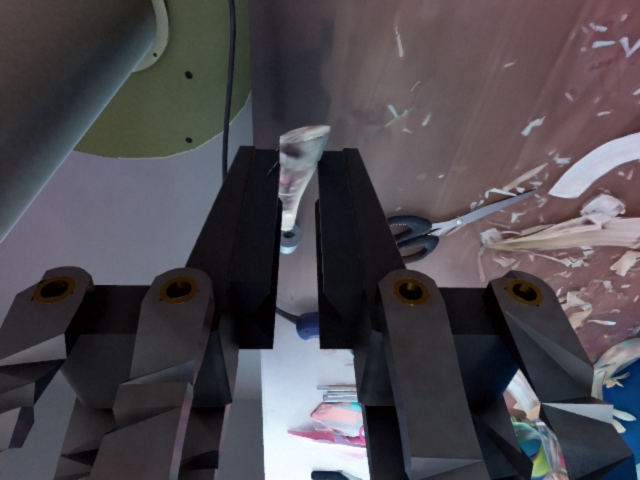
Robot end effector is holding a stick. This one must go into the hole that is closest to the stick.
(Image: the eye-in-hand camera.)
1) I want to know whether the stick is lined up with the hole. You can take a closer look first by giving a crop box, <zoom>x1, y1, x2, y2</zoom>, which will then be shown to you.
<zoom>230, 190, 330, 290</zoom>
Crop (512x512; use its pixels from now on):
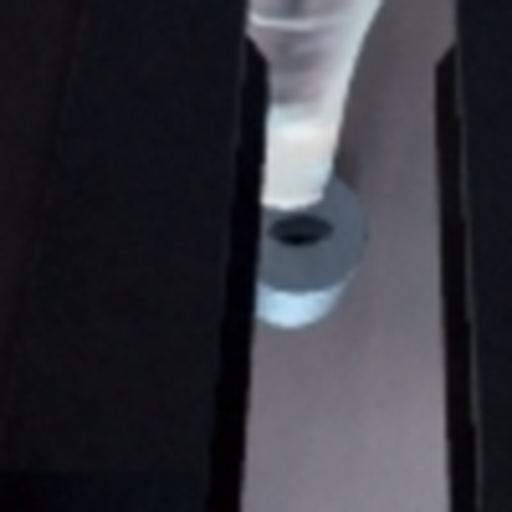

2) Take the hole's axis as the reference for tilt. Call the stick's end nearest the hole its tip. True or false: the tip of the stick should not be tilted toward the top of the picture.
True

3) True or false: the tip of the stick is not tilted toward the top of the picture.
False

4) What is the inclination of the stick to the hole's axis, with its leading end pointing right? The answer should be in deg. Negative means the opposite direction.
1

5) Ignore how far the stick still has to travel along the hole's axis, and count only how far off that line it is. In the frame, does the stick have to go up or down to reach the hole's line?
It has to go down in the frame.
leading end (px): [290, 195]
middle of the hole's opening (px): [300, 230]
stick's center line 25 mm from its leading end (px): [294, 178]
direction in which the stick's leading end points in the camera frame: [-0.10, 0.06, 0.99]

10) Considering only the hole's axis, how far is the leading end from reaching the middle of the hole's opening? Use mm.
Unclear when looking along the axis: probably 3 to 36 mm. A look from the side would help.
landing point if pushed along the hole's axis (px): [286, 212]
